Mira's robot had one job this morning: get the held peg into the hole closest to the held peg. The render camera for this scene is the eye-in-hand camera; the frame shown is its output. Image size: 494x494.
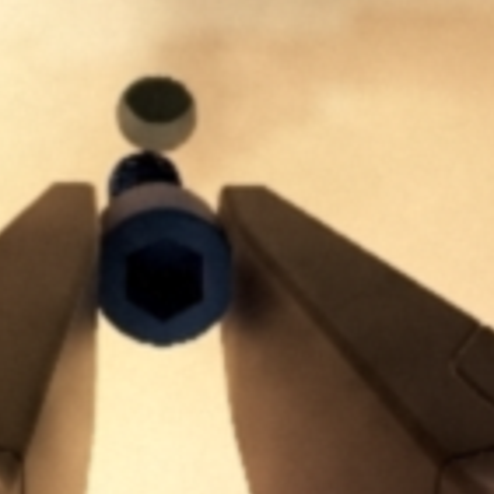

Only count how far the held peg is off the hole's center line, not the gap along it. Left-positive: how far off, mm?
1 mm

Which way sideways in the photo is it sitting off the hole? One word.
left

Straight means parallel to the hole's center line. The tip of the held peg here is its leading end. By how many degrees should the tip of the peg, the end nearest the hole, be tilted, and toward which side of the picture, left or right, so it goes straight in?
5° to the right

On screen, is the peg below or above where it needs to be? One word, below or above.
below

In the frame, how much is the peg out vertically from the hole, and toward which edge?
6 mm, toward the bottom edge
